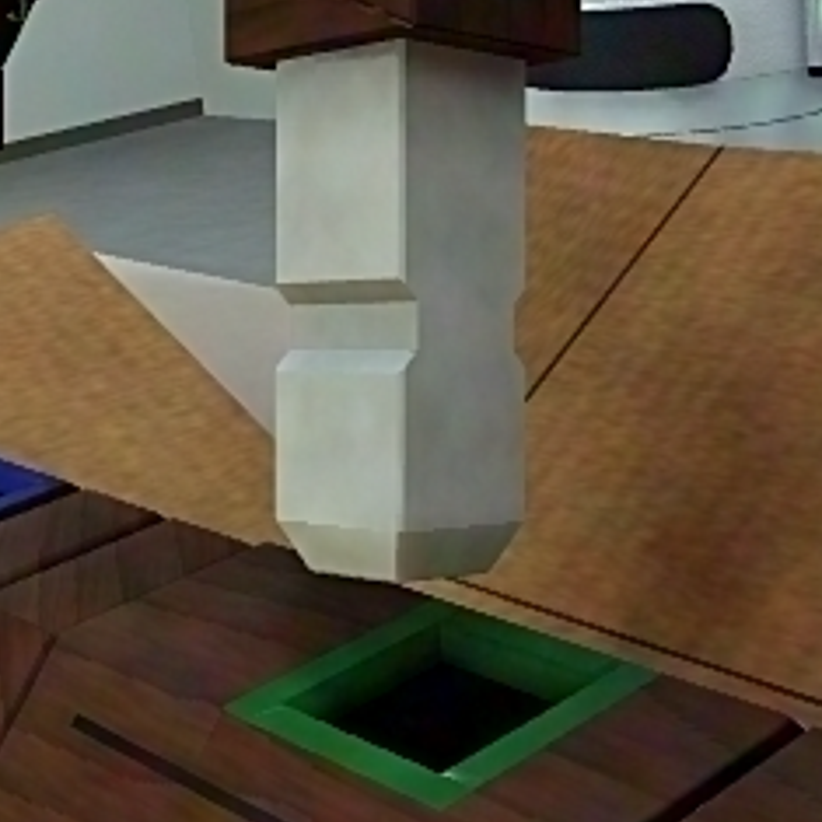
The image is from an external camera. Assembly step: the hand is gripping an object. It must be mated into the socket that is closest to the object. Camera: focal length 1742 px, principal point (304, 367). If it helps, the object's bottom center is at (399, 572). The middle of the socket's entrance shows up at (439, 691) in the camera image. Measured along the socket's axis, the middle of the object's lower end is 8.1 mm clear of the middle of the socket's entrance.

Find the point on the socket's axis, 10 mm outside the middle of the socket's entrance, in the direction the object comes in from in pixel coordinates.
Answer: (424, 554)
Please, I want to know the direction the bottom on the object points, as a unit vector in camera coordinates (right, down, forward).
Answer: [0.00, 1.00, 0.01]
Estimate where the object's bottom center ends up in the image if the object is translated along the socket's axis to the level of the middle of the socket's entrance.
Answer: (412, 681)
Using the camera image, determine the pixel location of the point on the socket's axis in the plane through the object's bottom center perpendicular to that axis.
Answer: (427, 580)
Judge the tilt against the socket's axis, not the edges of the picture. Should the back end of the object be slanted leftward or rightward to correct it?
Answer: It should be slanted leftward.
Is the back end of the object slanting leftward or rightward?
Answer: It slants rightward.
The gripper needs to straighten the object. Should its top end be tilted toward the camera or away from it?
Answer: toward
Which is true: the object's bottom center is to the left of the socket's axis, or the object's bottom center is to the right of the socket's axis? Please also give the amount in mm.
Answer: Left, 2 mm
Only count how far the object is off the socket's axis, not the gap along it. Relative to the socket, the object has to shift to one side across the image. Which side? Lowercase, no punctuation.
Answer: right
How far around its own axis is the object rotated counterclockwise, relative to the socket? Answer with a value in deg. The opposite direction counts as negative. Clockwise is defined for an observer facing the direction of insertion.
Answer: 2
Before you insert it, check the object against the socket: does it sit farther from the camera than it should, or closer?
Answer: Farther
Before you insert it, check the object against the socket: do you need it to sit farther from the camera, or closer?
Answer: Closer
